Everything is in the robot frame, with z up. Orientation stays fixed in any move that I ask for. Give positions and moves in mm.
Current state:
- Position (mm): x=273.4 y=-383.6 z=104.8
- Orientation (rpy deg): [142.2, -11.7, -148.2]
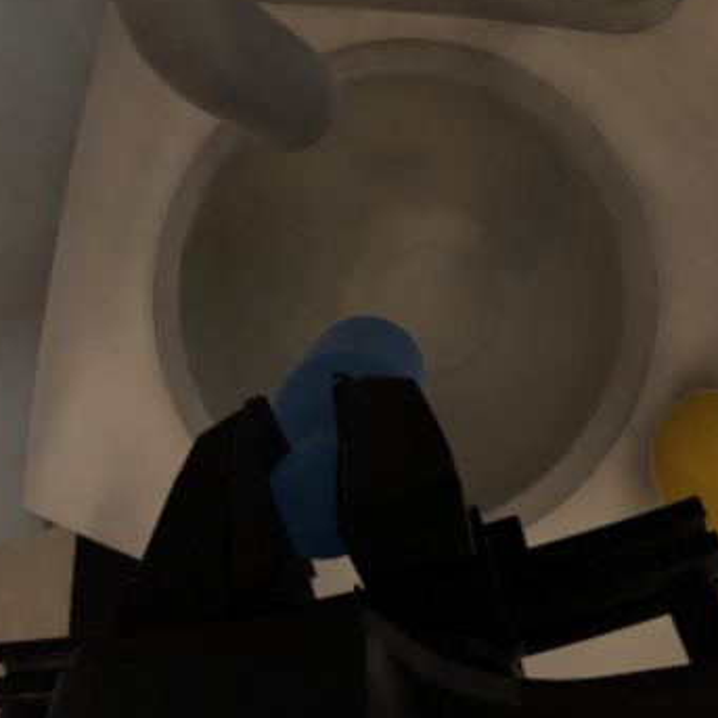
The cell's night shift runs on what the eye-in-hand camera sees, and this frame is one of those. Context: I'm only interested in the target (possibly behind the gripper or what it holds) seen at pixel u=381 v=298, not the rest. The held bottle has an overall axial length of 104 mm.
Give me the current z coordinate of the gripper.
104.8 mm
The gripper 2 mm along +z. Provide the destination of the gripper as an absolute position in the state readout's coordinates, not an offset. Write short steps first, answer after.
Now at x=273.4 y=-383.6 z=104.8
Move by x=0.0 y=0.0 z=2.0
x: 273.4 + 0.0 = 273.4
y: -383.6 + 0.0 = -383.6
z: 104.8 + 2.0 = 106.8
Answer: x=273.4 y=-383.6 z=106.8
